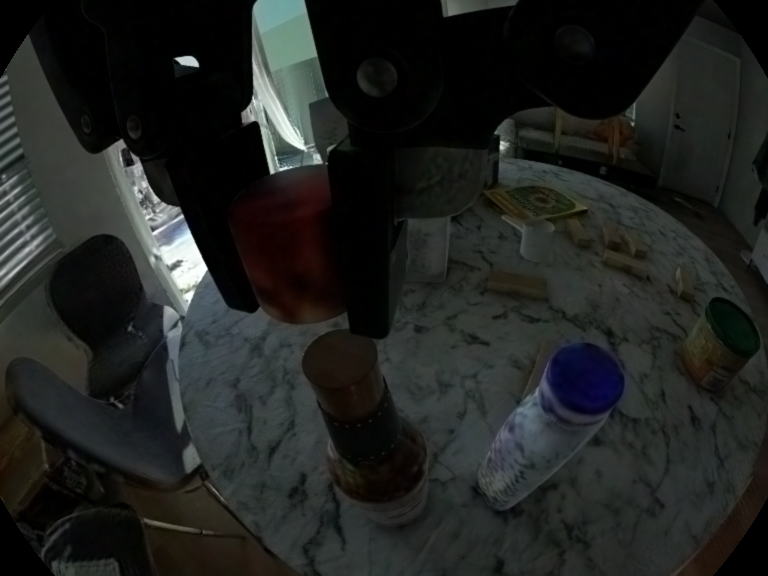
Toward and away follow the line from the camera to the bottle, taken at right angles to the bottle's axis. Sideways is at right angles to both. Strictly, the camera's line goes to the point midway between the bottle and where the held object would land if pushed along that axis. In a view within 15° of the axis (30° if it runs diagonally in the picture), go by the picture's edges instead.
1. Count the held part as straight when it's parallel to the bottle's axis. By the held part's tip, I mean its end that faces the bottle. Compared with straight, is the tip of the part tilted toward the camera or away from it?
The tip is tilted 6.5° away from the camera.
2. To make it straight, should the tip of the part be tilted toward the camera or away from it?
The tip should be tilted 6.5° toward the camera.
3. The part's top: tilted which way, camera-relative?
Toward the camera.
